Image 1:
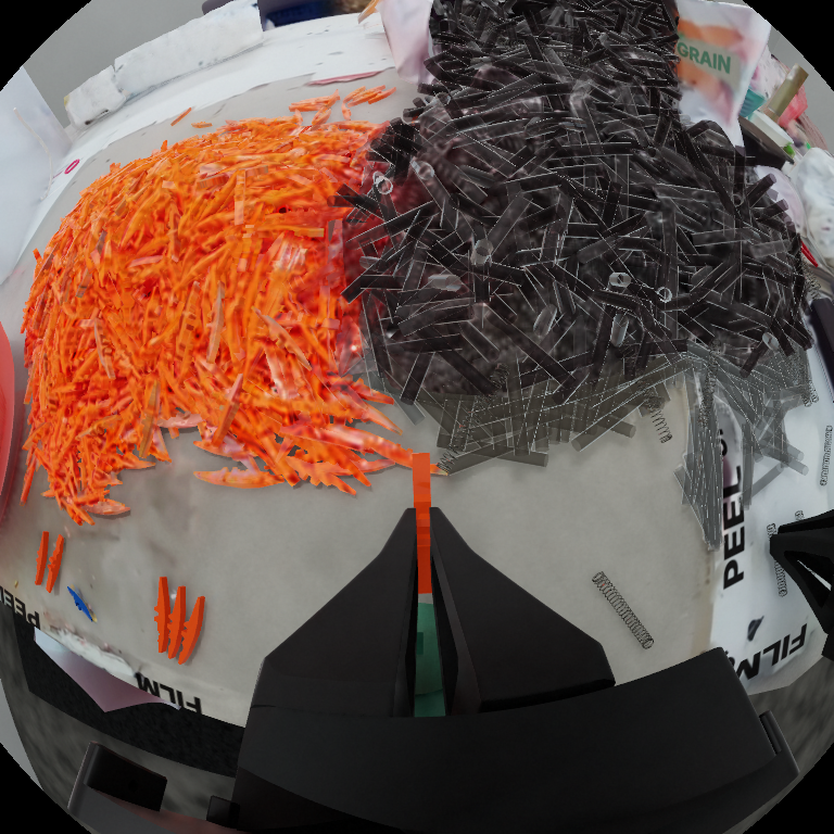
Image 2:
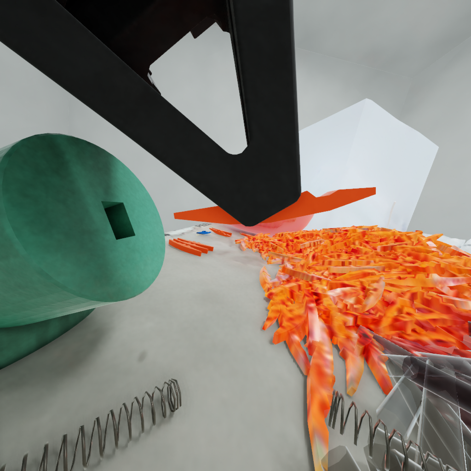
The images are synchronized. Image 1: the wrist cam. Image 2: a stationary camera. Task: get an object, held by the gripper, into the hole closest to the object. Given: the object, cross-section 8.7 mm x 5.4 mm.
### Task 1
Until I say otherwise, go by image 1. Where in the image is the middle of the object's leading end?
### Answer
(424, 592)
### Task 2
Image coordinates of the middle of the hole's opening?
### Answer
(411, 643)
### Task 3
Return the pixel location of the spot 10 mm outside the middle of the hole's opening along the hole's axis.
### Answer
(410, 624)
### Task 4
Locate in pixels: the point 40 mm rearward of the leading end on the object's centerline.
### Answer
(421, 478)
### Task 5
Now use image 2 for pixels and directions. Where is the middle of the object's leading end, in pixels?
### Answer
(178, 216)
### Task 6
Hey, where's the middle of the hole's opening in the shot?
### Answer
(119, 219)
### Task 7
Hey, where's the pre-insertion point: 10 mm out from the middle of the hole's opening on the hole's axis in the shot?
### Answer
(148, 211)
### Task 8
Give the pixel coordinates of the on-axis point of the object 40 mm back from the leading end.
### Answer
(332, 194)
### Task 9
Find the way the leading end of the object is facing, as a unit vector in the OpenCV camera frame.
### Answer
[-0.99, 0.12, 0.10]
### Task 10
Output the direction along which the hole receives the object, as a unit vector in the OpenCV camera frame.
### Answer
[-0.96, 0.26, 0.11]
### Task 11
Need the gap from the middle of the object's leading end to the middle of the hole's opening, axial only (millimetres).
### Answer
20.9 mm
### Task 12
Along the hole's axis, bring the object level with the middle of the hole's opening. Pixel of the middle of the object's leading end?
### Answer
(111, 236)
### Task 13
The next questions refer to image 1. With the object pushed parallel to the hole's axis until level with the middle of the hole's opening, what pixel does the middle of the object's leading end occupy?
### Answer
(426, 634)
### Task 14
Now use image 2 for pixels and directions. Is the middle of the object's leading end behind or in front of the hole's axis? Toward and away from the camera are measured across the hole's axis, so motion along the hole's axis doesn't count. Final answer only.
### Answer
In front
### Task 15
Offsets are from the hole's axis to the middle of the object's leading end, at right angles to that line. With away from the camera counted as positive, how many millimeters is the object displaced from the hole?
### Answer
-5.8 mm
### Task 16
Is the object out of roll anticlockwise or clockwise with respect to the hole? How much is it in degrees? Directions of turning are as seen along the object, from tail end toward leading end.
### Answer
Anticlockwise, 1°
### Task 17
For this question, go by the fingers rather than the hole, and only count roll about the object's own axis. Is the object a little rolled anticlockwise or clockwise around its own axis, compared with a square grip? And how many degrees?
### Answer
0°
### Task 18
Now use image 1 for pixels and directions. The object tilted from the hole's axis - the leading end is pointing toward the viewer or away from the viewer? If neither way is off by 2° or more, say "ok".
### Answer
Toward
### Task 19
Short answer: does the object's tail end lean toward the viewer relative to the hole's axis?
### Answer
No
